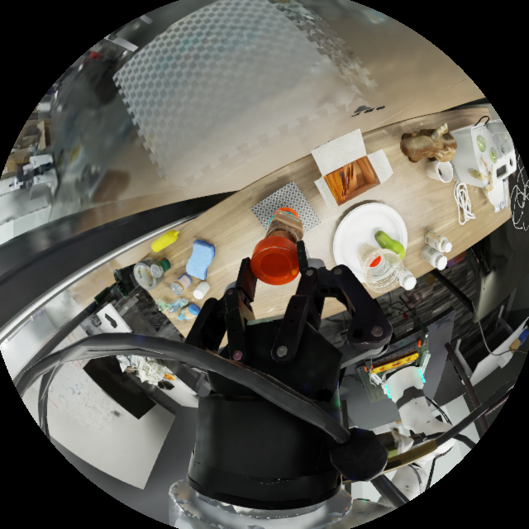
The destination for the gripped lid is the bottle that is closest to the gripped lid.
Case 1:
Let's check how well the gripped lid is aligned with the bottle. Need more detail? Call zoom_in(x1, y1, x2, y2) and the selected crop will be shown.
zoom_in(210, 210, 310, 310)
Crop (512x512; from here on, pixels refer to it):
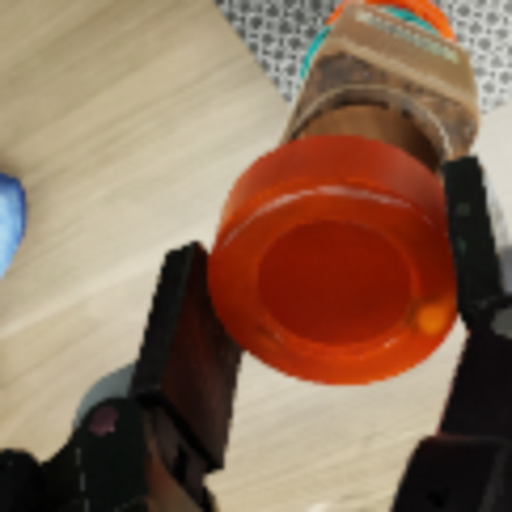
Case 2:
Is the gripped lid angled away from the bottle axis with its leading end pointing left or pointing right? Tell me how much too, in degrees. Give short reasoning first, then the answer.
Leading end at (340, 243)
10 mm back along its center line: (336, 274)
If it were straight, that would be at (335, 265)
The difference has a component of 3.0 px right
At about 5.8 px/mm, that's 3.0 / 5.8 = 0.5 mm
Its back end leans asin(0.5 / 10) = 3° that way, so its leading end points left
Answer: left, 3°
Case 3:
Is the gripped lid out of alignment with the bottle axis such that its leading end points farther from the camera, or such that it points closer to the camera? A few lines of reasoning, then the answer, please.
Leading end at (340, 243)
10 mm back along its center line: (336, 274)
If it were straight, that would be at (335, 265)
The difference has a component of 9.0 px farther from the camera
At about 5.3 px/mm, that's 9.0 / 5.3 = 1.7 mm
Its back end leans asin(1.7 / 10) = 10° that way, so its leading end points closer to the camera
Answer: closer
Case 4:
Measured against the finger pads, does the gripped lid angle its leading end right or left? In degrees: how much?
0°
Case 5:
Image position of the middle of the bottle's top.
(365, 182)
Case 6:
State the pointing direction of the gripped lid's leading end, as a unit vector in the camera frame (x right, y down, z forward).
[0.12, -0.56, 0.82]
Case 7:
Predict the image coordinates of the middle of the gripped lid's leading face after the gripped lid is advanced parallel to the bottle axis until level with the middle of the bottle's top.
(354, 181)
